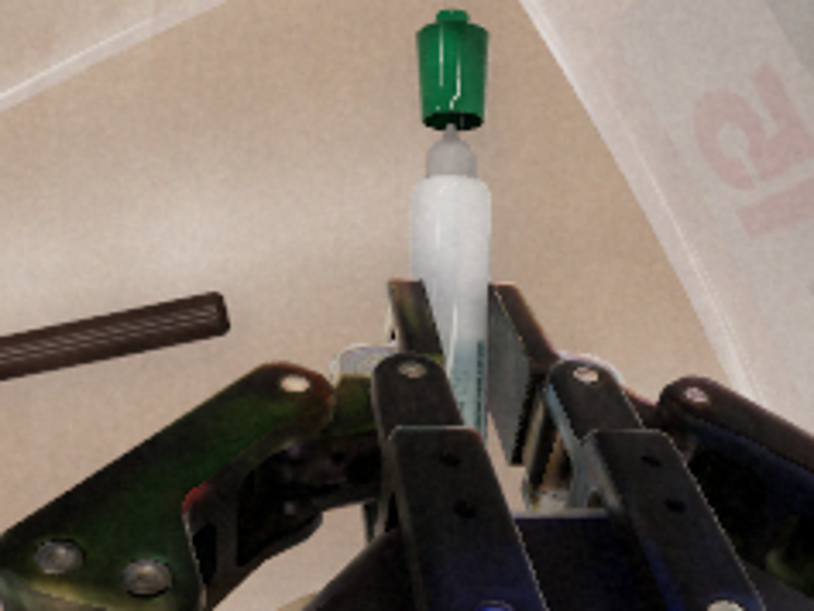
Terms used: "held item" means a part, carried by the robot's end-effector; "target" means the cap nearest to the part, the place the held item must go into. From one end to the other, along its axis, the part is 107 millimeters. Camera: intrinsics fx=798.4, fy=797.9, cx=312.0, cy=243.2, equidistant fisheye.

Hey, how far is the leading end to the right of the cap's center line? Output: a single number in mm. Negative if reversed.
-0.5

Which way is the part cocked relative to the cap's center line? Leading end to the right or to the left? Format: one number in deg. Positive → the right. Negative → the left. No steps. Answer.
0

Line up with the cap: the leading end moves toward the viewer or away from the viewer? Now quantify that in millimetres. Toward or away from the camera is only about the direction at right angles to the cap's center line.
Hard to tell from this view: somewhere between 3.0 mm toward and 8.0 mm away. I'd look again from closer, or from another side.
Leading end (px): (451, 124)
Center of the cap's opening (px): (453, 121)
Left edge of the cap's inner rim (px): (423, 121)
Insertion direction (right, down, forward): [0.05, -0.98, 0.18]
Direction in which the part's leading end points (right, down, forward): [0.06, -0.97, 0.25]
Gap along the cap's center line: 1.3 mm
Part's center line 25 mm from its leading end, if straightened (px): (449, 231)
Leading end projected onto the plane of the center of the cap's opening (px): (451, 118)
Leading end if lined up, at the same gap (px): (453, 127)
